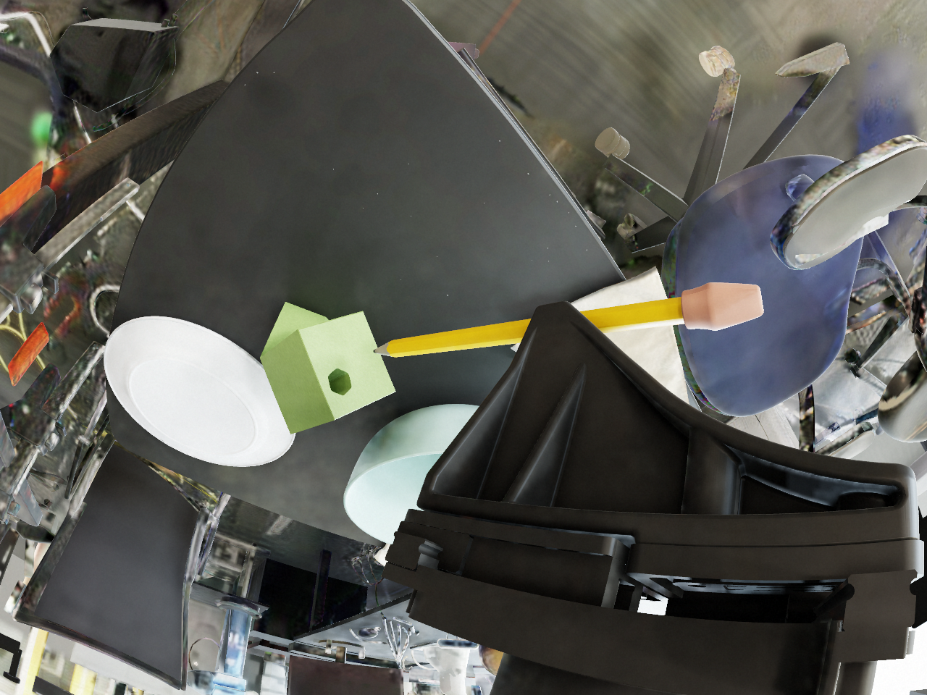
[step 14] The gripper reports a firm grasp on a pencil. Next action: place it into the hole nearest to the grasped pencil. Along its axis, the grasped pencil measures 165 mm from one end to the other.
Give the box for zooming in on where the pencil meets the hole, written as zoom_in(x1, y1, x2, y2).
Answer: zoom_in(310, 300, 430, 420)
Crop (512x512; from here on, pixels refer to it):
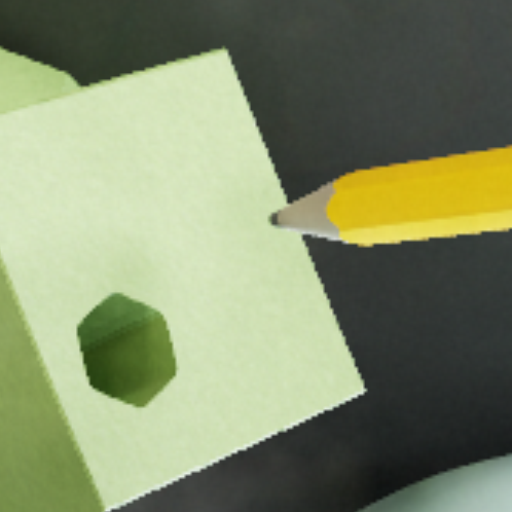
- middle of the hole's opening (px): [127, 350]
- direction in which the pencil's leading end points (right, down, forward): [-0.75, 0.09, 0.65]
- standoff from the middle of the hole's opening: 18.6 mm
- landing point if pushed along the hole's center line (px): [185, 263]
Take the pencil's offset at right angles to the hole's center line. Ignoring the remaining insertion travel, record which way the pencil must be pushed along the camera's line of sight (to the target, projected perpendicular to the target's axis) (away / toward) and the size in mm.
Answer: Toward, 12.9 mm
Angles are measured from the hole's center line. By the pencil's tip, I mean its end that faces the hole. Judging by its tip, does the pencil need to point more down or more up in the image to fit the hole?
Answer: down
